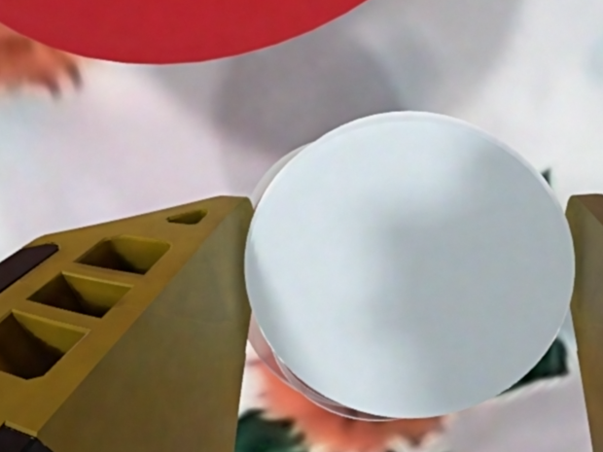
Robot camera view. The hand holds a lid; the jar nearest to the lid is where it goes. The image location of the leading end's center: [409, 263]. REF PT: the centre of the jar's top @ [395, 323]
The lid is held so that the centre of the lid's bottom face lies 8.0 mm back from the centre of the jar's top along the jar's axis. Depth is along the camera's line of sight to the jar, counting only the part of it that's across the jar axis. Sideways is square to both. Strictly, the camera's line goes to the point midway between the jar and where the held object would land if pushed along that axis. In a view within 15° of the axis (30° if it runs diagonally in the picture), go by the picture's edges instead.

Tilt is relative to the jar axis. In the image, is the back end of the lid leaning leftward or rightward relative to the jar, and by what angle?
Leftward, 12.1°

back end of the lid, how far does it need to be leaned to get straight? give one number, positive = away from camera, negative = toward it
+9.0°

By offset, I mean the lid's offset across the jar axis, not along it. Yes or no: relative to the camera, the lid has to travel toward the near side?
No

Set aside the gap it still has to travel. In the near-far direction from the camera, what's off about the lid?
It's too near the camera.
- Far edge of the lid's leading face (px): [483, 374]
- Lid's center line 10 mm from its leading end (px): [409, 280]
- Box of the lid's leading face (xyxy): [259, 111, 560, 392]
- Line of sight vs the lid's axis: 17.6°
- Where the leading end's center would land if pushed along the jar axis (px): [399, 250]
